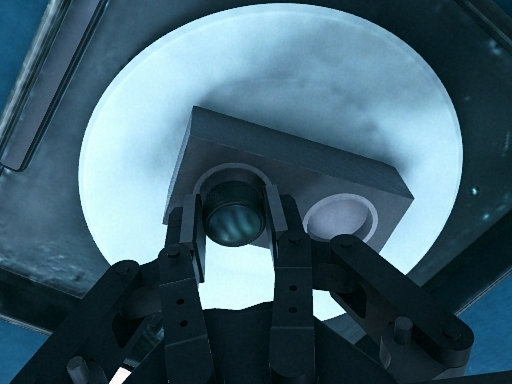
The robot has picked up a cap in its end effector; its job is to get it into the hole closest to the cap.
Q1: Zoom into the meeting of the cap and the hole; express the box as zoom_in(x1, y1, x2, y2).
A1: zoom_in(140, 120, 290, 270)
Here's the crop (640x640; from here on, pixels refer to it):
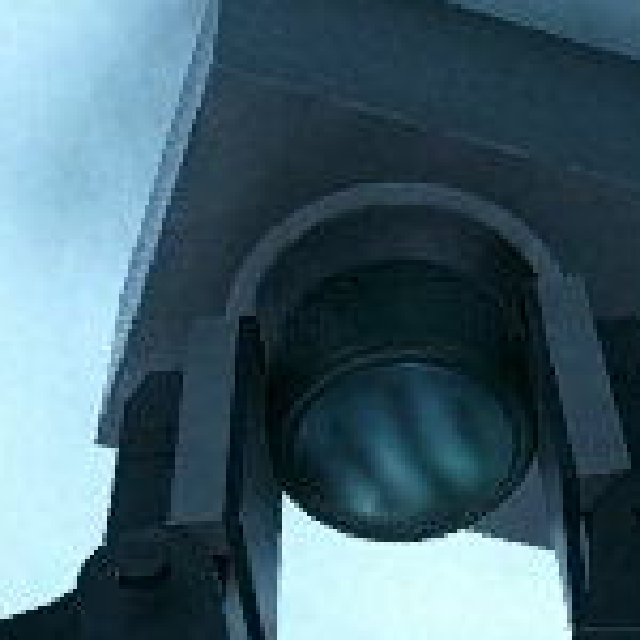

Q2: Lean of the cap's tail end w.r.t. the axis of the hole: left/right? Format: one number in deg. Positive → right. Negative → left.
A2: 1
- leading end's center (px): x=397, y=359
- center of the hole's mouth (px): x=400, y=332
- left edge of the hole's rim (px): x=249, y=338
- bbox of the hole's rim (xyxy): [249, 202, 549, 451]
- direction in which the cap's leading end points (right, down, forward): [-0.09, -0.59, 0.80]
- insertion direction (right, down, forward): [-0.06, -0.55, 0.83]
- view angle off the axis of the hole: 34 degrees
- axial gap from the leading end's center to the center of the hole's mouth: 5.4 mm
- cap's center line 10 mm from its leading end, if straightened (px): x=399, y=413
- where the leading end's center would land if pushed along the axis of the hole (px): x=396, y=332
